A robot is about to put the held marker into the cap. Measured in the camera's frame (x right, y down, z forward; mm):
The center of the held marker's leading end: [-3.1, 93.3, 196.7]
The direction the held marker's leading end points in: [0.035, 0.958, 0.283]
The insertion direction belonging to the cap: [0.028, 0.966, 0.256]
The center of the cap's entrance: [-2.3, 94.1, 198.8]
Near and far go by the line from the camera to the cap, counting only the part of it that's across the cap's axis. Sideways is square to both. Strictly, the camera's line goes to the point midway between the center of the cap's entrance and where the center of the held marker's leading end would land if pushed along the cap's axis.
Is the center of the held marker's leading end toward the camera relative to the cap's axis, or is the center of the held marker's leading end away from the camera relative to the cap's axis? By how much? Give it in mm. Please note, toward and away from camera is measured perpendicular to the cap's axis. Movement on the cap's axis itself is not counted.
1.8 mm toward
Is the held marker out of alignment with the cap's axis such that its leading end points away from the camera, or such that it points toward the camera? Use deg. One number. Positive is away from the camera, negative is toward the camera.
2
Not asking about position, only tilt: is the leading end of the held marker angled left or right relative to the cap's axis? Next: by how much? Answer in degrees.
1 degree right
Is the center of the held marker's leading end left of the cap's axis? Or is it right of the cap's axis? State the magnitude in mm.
0.8 mm left
